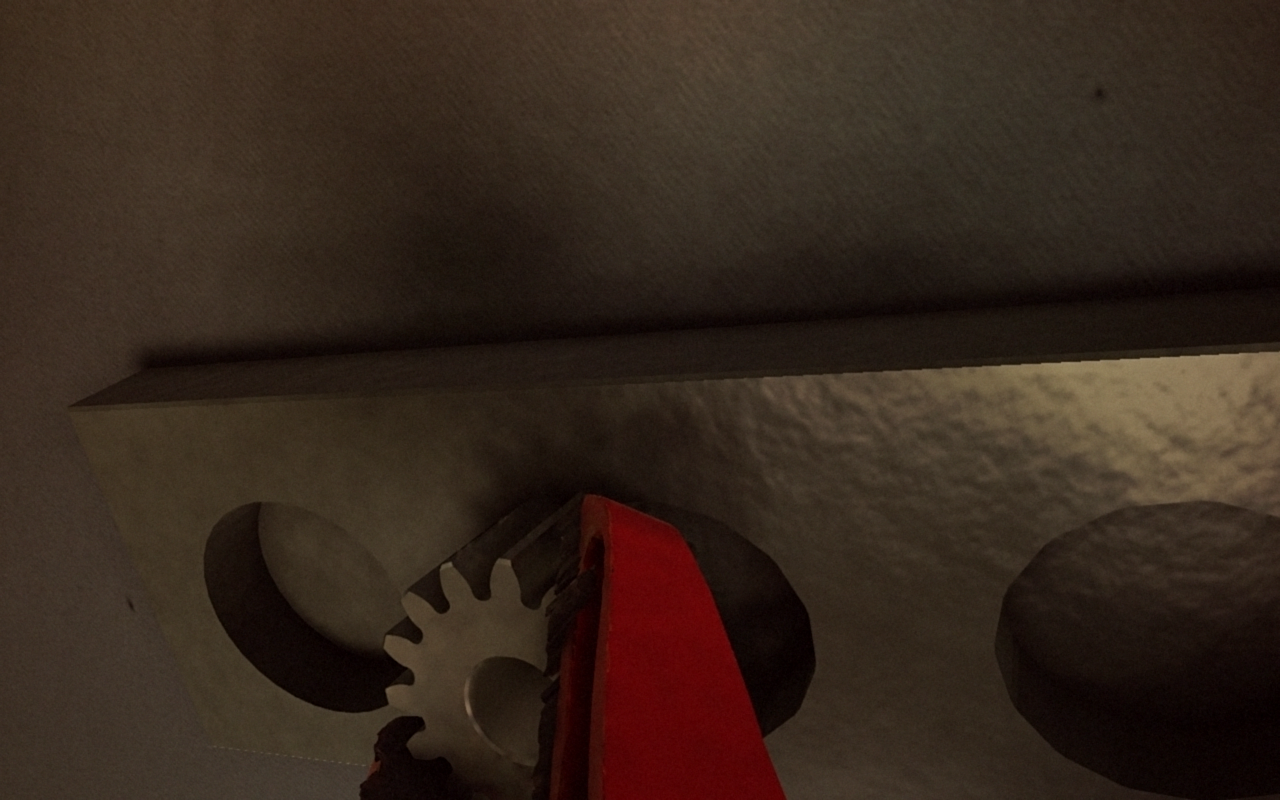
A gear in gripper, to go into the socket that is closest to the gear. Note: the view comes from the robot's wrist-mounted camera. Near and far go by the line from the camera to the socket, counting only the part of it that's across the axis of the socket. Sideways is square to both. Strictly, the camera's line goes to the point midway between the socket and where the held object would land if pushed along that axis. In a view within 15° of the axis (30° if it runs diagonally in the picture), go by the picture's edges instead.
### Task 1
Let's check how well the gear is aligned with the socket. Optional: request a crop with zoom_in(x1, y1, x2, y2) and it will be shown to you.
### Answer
zoom_in(320, 120, 1000, 800)
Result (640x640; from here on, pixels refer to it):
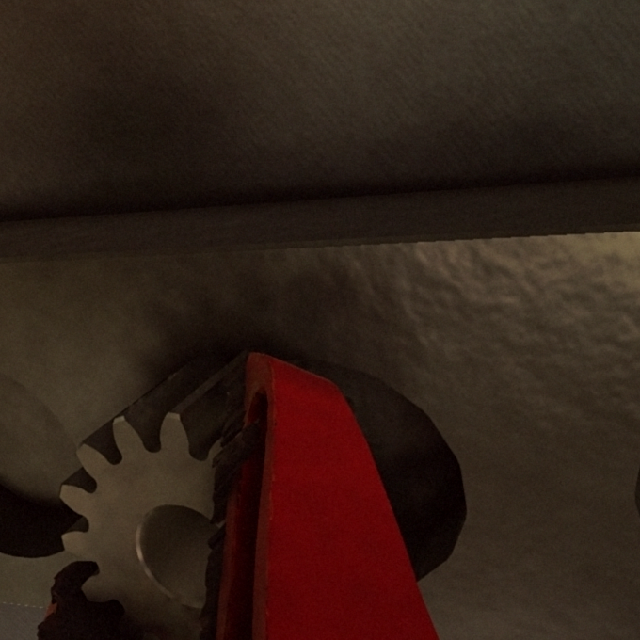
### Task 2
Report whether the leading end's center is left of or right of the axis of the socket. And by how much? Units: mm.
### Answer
Left, 10 mm
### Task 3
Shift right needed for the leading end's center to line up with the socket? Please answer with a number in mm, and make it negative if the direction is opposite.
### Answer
+10
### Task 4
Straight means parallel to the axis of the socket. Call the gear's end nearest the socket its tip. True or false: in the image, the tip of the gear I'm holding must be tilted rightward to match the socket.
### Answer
False
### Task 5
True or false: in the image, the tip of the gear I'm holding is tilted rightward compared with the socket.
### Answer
True
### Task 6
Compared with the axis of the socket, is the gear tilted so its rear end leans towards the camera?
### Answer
Yes
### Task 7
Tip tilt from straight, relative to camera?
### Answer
5° away from the camera.
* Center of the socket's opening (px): [327, 481]
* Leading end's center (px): [264, 468]
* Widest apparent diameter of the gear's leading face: 268 px
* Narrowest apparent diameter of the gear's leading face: 209 px
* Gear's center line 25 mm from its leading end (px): [186, 556]
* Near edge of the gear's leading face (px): [321, 370]
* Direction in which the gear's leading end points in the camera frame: [0.39, -0.28, 0.87]
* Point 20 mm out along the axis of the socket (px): [282, 564]
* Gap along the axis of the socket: 4 mm
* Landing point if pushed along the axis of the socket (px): [273, 454]
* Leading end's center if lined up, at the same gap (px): [319, 496]
